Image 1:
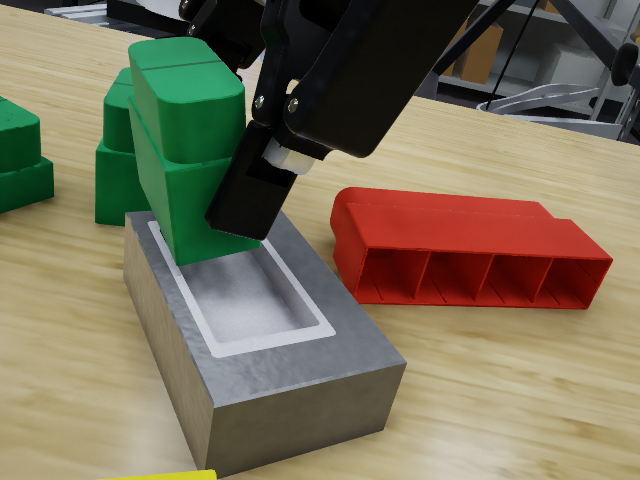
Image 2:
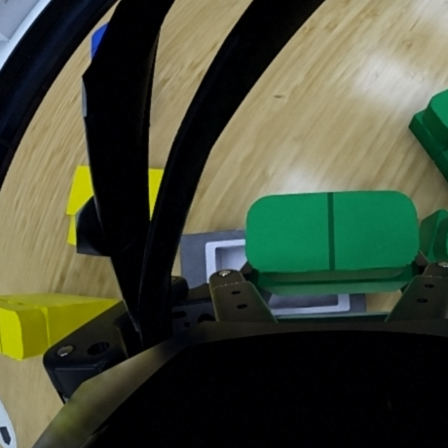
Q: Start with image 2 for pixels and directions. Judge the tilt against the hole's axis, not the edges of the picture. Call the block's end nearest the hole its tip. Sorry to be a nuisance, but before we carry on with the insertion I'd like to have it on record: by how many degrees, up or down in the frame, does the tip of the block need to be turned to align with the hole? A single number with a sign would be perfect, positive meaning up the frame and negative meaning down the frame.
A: +10°
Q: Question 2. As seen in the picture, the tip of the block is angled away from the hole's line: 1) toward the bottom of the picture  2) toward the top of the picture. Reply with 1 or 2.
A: 1
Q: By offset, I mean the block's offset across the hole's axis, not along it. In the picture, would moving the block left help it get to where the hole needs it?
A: Yes
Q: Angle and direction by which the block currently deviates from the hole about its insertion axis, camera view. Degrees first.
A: 2° clockwise
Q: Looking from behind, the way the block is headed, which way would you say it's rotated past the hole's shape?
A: Clockwise.
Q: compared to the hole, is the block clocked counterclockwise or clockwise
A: clockwise
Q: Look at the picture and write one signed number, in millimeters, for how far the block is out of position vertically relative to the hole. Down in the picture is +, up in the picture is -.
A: -6.3 mm
